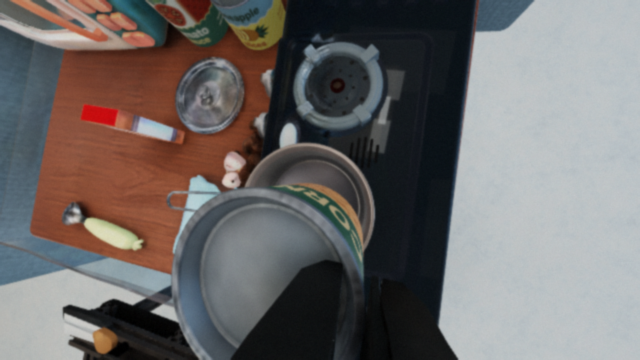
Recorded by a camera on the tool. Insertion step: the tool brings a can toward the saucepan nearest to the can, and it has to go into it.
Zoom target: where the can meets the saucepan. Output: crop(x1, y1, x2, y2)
crop(210, 40, 530, 360)
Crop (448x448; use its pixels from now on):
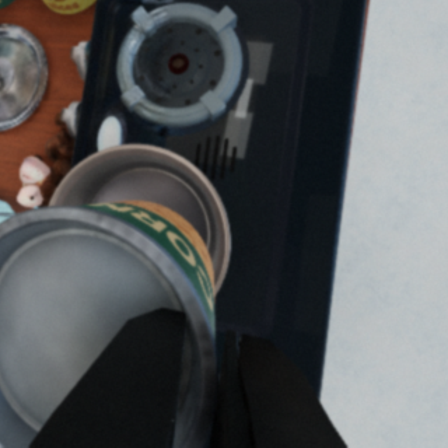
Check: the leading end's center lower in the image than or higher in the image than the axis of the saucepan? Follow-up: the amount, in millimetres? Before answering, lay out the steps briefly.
Leading end at (135, 276), saucepan at (130, 240)
Gap along the axis ≈ 17.7 mm
Pushed straight in, it lands at (144, 267)
Its miss has a component of 26.3 px down in the image
Scale that way ≈ 2.02 px/mm
Offset = 26.3 / 2.02 = 13.0 mm
So: 13.0 mm lower
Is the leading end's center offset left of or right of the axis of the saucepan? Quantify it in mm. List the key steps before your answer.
Leading end at (135, 276), saucepan at (130, 240)
Gap along the axis ≈ 17.7 mm
Pushed straight in, it lands at (144, 267)
Its miss has a component of 13.4 px right
Scale that way ≈ 1.95 px/mm
Offset = 13.4 / 1.95 = 6.9 mm
So: 6.9 mm right
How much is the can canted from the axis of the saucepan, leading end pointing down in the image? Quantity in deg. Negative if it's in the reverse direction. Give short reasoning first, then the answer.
Leading end at (135, 276)
50 mm back along its center line: (75, 343)
If it were straight, that would be at (84, 329)
The difference has a component of 15.8 px down in the image
At about 4.25 px/mm, that's 15.8 / 4.25 = 3.7 mm
Its back end leans asin(3.7 / 50) = 4° that way, so its leading end points up in the image
So: -4
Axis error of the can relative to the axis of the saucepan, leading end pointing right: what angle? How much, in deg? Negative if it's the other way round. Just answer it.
3
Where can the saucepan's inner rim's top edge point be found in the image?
(131, 151)
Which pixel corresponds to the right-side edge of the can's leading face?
(214, 281)
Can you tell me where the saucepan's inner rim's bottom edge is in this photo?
(130, 333)
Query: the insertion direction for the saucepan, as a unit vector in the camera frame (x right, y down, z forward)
[0.18, 0.05, 0.98]
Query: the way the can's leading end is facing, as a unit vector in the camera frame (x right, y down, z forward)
[0.22, -0.03, 0.98]
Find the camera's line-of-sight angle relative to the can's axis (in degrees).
25
